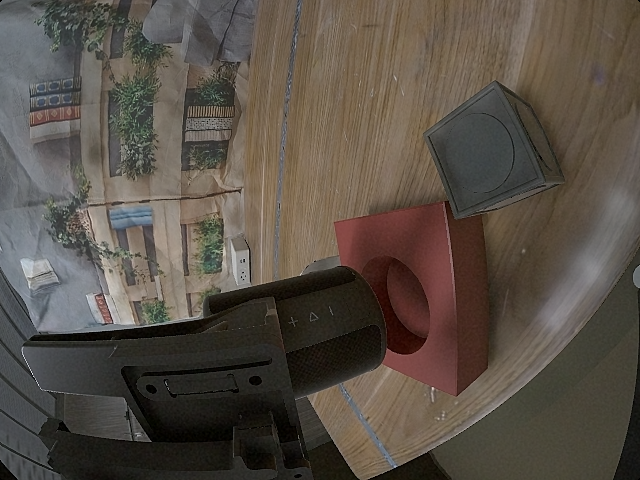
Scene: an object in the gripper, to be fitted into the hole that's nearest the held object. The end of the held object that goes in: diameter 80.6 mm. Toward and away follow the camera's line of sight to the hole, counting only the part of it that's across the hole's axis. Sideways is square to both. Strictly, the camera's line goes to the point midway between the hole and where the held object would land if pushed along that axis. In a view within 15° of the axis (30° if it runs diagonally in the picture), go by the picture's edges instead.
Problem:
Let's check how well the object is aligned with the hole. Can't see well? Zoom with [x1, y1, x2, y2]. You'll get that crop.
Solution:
[230, 170, 480, 420]
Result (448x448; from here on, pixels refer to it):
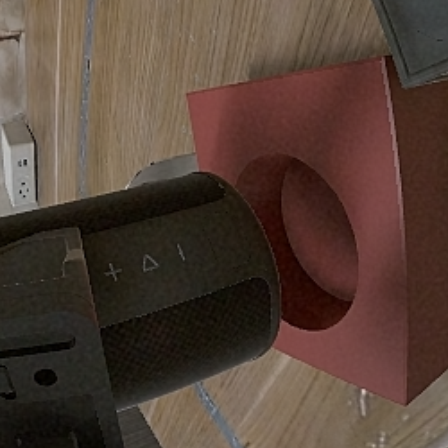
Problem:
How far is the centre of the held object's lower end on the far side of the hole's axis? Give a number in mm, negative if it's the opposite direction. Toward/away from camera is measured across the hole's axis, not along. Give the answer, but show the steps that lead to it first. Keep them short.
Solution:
Leading end at (227, 264), hole at (287, 244)
Gap along the axis ≈ 33.6 mm
Pushed straight in, it lands at (288, 240)
Its miss has a component of 2.3 px to the near side
Scale that way ≈ 1.37 px/mm
Offset = 2.3 / 1.37 = 1.7 mm
Answer: -1.7
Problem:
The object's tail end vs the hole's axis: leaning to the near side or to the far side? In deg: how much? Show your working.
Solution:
If it were straight, the object would be seen about 60° from end-on
It's seen about 64° from end-on
Its tail end leans 64 - 60 = 4° to the far side, so its leading end points to the near side
Answer: 4° to the far side
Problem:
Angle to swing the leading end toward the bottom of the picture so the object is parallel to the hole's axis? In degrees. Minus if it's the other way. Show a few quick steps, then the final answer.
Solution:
Leading end at (227, 264)
50 mm back along its center line: (111, 301)
If it were straight, that would be at (115, 304)
The difference has a component of 4.1 px toward the top of the picture
At about 2.67 px/mm, that's 4.1 / 2.67 = 1.5 mm
Its tail end leans asin(1.5 / 50) = 2° that way, so its leading end points toward the bottom of the picture
Answer: -2
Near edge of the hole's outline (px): (349, 218)
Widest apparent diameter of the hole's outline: 186 px
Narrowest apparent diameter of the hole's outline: 116 px
